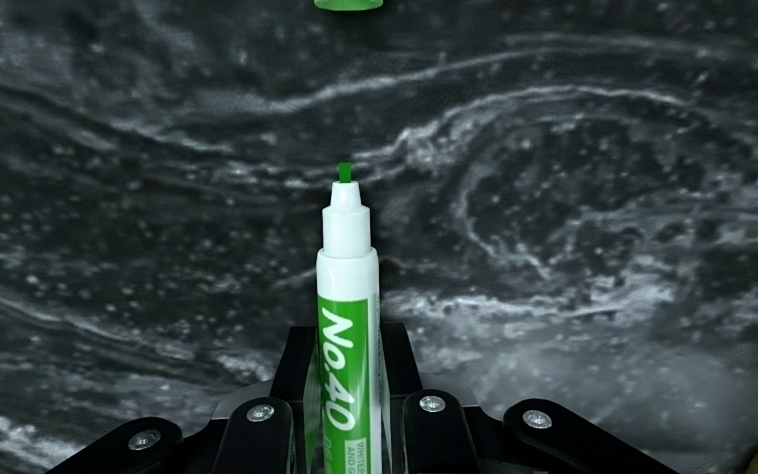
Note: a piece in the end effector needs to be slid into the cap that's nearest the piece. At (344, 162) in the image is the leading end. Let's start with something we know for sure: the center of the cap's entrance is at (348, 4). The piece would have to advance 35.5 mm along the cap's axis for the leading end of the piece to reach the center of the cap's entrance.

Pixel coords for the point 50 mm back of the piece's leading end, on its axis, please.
(349, 345)

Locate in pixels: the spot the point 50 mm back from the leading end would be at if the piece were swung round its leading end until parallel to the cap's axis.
(352, 337)

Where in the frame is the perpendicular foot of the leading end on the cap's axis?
(354, 160)

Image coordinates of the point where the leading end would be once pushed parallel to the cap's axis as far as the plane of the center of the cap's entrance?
(337, 3)

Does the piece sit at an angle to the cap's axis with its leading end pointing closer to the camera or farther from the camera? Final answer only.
Farther

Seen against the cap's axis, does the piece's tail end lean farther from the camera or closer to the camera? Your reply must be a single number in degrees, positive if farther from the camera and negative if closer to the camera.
-5

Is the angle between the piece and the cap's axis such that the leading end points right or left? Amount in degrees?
Right, 1°

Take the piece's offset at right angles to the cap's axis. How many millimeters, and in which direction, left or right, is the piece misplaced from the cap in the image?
2 mm, left

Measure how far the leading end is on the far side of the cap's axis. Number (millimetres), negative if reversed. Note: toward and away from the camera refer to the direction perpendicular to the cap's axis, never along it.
-2

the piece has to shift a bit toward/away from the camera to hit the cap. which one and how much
away, 2 mm
